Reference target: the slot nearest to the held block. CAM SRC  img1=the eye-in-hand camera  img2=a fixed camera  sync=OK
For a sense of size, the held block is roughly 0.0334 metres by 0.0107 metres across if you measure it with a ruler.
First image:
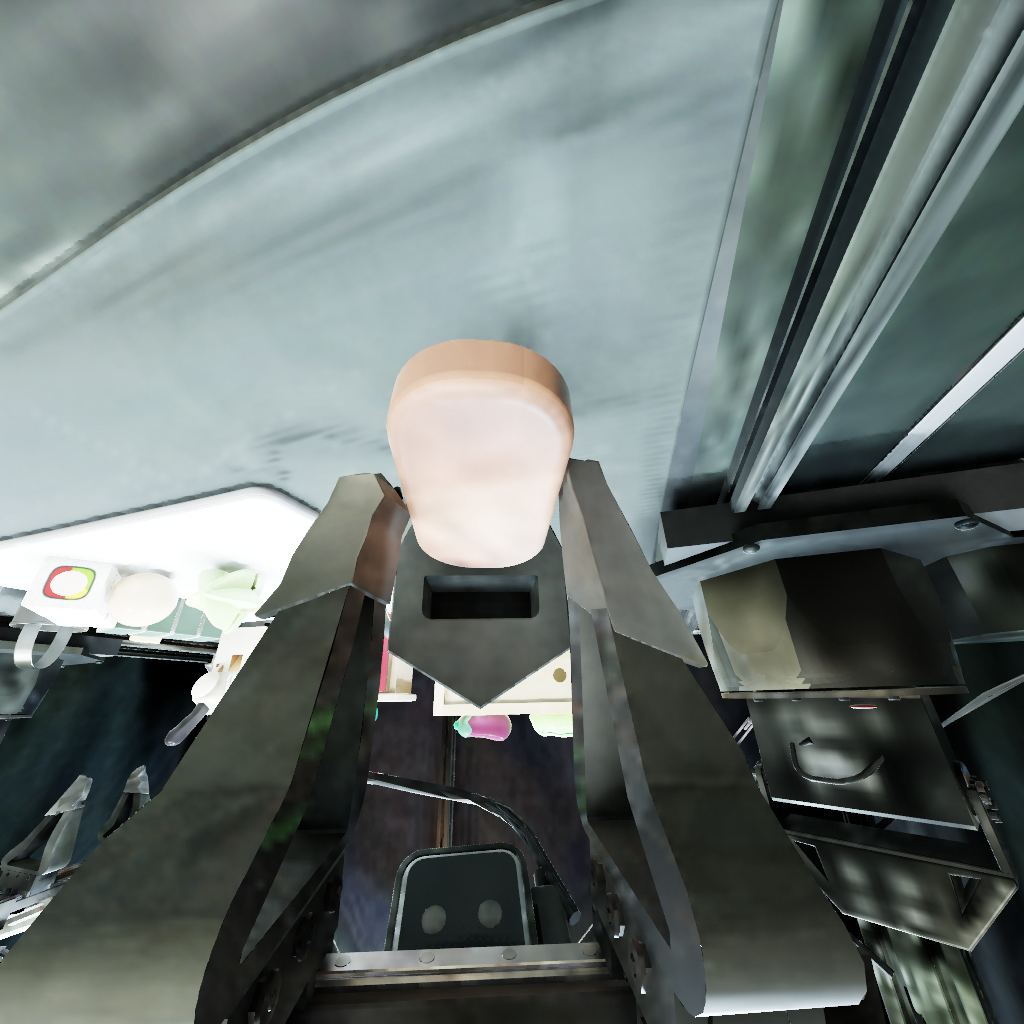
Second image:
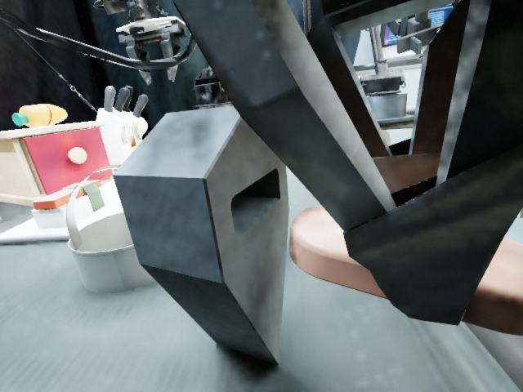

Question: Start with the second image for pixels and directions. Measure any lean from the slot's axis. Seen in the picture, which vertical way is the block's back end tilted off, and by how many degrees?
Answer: Down, 6°
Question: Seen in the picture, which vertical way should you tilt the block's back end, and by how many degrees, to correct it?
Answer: Up, 6°
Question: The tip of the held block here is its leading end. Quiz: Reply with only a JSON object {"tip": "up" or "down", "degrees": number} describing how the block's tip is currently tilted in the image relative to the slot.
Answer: {"tip": "up", "degrees": 6}
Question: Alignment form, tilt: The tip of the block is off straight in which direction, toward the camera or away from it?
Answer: The tip is off straight by 3° toward the camera.
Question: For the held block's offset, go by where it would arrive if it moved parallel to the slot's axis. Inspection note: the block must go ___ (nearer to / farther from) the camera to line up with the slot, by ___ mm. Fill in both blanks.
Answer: Nearer to, 4.3 mm
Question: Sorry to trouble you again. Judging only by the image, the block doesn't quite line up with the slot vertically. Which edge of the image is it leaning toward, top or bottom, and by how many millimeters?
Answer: Bottom, 9.0 mm
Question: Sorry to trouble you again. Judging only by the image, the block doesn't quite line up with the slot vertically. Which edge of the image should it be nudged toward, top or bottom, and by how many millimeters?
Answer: Top, 9.0 mm
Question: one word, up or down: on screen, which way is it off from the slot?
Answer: down
